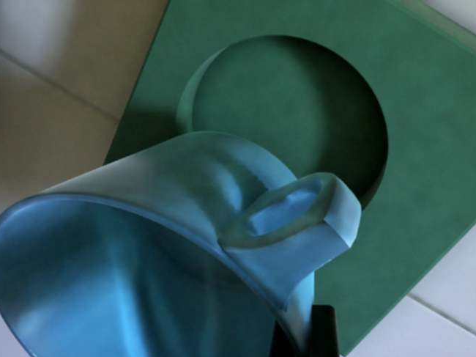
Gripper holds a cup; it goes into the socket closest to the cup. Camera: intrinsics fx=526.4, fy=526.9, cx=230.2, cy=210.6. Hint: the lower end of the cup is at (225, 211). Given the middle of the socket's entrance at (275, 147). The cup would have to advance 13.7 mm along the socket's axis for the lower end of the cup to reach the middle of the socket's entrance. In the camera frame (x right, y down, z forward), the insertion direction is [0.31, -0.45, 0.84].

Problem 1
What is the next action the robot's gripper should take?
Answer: Tilt the cup's rear end 4° right and 8° up in the image, pivoting on its leading end. Shift the cup 14.0 mm right and 21.4 mm up in the image. Then push it straight in.

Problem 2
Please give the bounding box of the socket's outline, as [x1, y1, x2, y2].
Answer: [175, 35, 387, 240]

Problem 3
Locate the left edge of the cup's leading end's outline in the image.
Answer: (145, 195)

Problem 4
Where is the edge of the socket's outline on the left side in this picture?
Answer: (175, 135)

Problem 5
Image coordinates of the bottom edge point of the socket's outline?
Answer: (271, 240)

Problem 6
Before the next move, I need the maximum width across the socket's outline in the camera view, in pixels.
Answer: 218

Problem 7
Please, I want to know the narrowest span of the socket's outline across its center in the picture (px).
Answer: 200

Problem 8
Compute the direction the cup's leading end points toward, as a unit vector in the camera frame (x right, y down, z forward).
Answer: [0.37, -0.56, 0.74]

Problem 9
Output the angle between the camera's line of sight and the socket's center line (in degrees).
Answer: 25

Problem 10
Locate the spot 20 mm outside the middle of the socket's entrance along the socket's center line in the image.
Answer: (260, 168)

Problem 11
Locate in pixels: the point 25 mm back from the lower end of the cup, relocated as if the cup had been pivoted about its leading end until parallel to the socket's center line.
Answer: (200, 246)

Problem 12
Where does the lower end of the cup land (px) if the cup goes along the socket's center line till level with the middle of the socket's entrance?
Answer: (237, 195)
